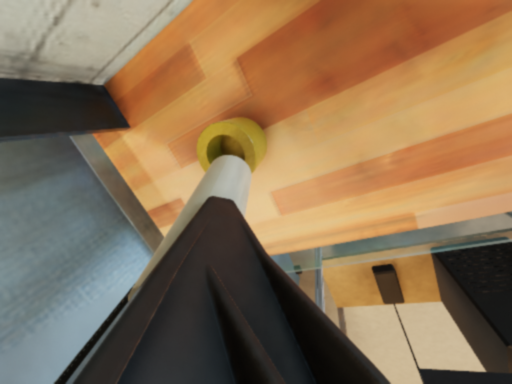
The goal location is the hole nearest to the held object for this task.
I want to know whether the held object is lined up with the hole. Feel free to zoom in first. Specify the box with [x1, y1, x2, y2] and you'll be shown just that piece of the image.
[170, 90, 310, 230]
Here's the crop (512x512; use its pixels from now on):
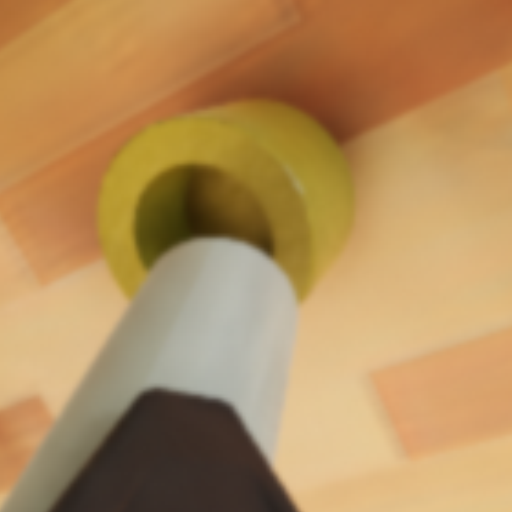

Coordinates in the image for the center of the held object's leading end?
[220, 311]

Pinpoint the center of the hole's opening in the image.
[201, 240]

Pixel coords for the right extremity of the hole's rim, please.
[273, 245]

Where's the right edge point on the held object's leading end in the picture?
[298, 311]

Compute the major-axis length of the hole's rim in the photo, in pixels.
154 px

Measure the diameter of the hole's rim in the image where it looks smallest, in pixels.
132 px

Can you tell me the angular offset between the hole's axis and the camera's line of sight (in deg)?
28°

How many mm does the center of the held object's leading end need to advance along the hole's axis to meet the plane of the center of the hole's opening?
23 mm

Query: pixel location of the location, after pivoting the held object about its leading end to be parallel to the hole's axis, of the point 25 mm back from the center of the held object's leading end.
[160, 365]

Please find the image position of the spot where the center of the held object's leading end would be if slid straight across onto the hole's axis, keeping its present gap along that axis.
[152, 271]

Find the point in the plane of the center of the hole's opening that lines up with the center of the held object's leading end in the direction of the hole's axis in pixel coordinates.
[261, 274]

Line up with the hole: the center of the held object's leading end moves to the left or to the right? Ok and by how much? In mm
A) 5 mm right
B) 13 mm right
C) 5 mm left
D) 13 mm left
D

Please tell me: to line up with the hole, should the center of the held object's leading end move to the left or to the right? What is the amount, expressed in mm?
left, 13 mm

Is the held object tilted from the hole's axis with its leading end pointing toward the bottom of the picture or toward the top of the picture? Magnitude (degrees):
up, 6°

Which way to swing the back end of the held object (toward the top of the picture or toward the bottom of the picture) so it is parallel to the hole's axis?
up

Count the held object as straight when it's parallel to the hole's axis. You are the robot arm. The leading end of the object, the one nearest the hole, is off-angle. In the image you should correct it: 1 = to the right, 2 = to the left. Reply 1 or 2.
1

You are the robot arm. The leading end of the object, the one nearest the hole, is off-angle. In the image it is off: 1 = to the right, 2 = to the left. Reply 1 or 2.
2

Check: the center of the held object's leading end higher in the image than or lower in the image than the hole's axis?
lower

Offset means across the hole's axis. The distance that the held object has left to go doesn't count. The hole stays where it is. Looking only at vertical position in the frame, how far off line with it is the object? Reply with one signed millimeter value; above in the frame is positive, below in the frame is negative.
-7 mm
